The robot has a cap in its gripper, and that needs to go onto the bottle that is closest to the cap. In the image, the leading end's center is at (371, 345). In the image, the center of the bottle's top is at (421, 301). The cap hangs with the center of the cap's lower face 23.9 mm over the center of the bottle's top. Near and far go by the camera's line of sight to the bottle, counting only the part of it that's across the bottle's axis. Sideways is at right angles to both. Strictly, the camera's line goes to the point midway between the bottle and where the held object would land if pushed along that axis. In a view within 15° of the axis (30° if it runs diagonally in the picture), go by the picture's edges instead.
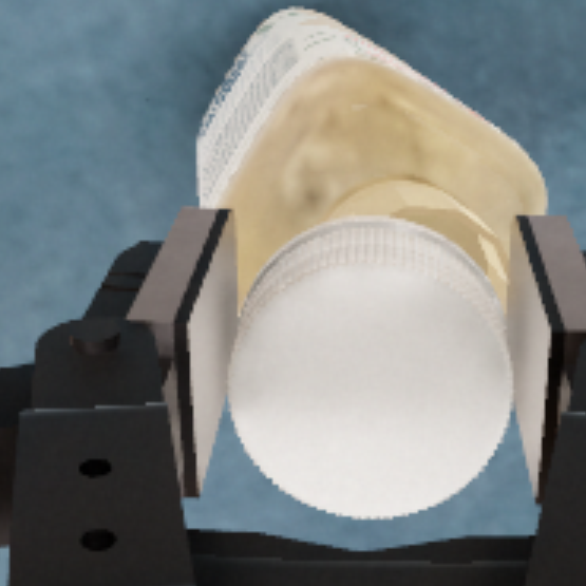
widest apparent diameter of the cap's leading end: 270 px
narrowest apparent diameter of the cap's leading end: 249 px
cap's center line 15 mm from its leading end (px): (370, 385)
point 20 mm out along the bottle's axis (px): (448, 343)
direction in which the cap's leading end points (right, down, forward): [-0.05, -0.12, 0.99]
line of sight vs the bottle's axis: 21°
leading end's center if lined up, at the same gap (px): (454, 352)
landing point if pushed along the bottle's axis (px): (348, 294)
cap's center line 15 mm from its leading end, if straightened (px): (389, 384)
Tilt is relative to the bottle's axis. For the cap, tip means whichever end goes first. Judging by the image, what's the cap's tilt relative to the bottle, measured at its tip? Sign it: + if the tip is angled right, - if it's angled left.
8°
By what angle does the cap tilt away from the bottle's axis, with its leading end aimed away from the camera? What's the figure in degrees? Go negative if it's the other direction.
4
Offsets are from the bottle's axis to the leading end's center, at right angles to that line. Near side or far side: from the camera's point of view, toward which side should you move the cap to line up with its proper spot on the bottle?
Far side
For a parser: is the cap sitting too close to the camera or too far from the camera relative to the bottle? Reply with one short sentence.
It is too close to the camera.
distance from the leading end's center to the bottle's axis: 1.2 cm
